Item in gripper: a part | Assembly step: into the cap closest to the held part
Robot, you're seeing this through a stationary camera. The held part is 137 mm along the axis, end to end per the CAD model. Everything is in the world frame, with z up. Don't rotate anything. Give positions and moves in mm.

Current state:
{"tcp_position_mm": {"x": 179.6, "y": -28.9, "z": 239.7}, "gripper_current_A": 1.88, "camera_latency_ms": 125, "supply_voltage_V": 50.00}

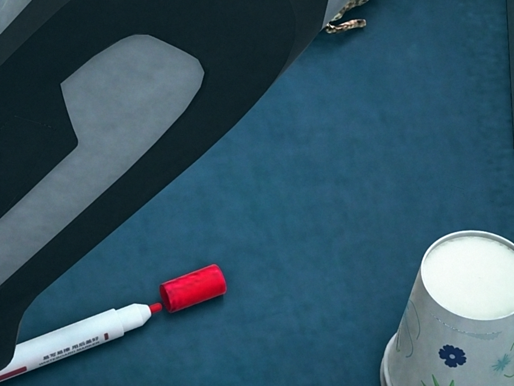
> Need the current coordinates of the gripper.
{"x": 179.6, "y": -28.9, "z": 239.7}
